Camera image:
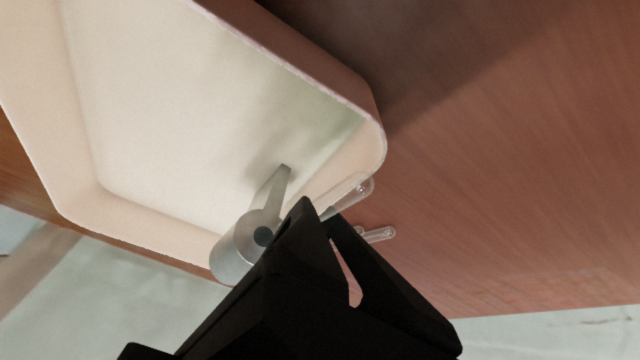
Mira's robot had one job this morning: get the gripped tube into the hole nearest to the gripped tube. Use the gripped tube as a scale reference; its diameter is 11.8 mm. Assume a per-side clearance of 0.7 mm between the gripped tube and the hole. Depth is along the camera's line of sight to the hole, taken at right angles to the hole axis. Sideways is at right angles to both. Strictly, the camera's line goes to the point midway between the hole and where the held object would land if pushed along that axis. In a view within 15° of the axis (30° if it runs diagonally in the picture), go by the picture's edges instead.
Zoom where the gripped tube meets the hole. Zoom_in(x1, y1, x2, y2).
zoom_in(230, 190, 330, 290)
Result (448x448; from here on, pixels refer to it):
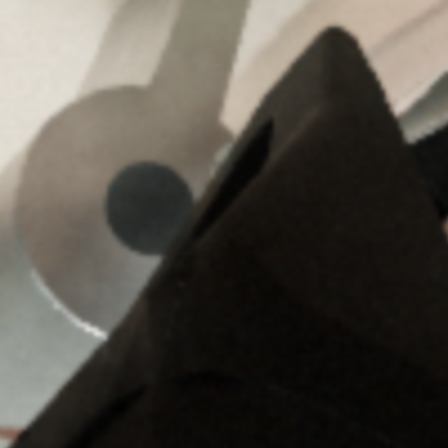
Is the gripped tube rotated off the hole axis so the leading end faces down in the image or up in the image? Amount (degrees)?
2° up
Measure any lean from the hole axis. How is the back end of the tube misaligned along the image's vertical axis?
Tilted down
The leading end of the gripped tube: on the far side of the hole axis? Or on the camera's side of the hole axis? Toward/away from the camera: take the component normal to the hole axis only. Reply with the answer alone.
Far side
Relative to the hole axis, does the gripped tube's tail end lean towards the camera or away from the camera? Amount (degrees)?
4° towards
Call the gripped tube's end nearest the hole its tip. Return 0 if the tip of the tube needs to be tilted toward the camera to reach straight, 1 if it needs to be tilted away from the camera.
0
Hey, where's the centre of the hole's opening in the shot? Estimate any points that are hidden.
(151, 208)
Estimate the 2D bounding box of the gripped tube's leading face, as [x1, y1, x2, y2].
[210, 140, 288, 225]
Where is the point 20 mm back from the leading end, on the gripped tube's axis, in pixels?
(323, 137)
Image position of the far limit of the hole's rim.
(186, 182)
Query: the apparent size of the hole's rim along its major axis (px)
98
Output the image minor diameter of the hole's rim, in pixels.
88
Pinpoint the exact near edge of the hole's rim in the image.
(114, 235)
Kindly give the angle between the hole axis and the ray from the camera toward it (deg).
30
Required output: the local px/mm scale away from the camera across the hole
6.7
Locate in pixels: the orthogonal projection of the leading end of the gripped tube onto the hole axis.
(177, 187)
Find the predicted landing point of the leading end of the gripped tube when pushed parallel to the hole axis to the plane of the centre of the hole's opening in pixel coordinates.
(222, 202)
